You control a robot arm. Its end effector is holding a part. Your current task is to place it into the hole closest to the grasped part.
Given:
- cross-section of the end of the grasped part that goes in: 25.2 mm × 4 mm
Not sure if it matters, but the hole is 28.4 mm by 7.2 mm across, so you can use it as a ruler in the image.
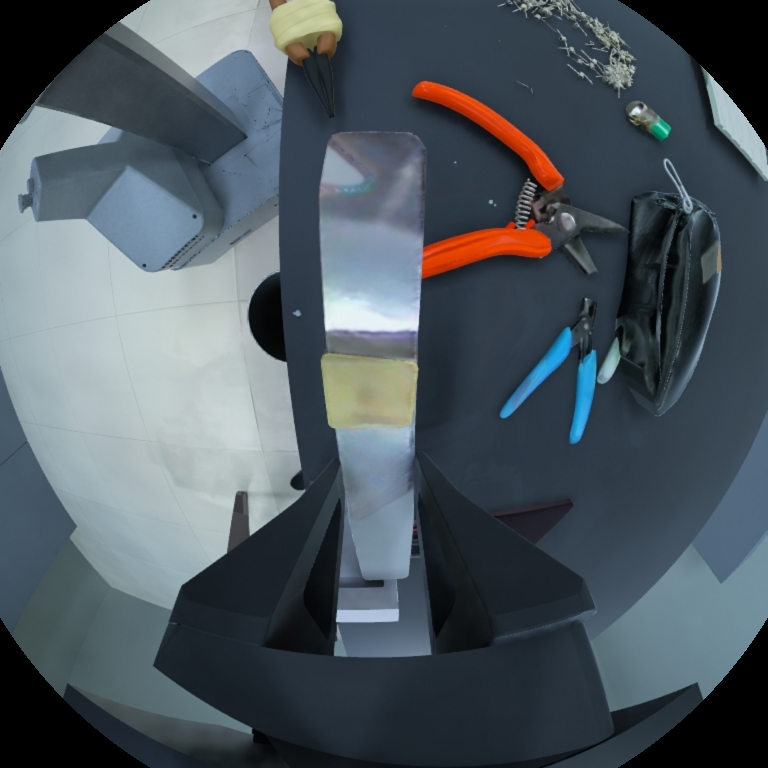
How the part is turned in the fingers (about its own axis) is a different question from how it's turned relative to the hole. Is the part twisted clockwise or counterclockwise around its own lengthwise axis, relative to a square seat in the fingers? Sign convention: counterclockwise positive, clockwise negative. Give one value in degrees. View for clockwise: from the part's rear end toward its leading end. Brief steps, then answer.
Across its leading end, its midline runs from [364, 577] to [404, 576]
Square in the fingers, that would run from [364, 577] to [405, 576]
So it's rolled about 0°
=> 0
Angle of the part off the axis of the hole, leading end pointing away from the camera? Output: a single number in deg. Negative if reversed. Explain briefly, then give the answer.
If it were straight, the part would be seen about 30° from end-on
It's seen about 27° from end-on
Its rear end leans 30 - 27 = 3° toward the camera, so its leading end points away from the camera
=> 3
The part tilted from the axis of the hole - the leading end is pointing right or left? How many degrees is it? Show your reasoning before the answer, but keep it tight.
Leading end at [384, 577]
50 mm back along its center line: [382, 527]
If it were straight, that would be at [382, 522]
The difference has a component of 1.2 px left
At about 2.29 px/mm, that's 1.2 / 2.29 = 0.5 mm
Its rear end leans asin(0.5 / 50) = 1° that way, so its leading end points right
=> Right, 1°
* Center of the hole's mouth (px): [358, 582]
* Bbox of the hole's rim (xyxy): [332, 576, 384, 587]
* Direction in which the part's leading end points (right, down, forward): [0.02, 0.89, 0.46]
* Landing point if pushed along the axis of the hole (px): [384, 579]
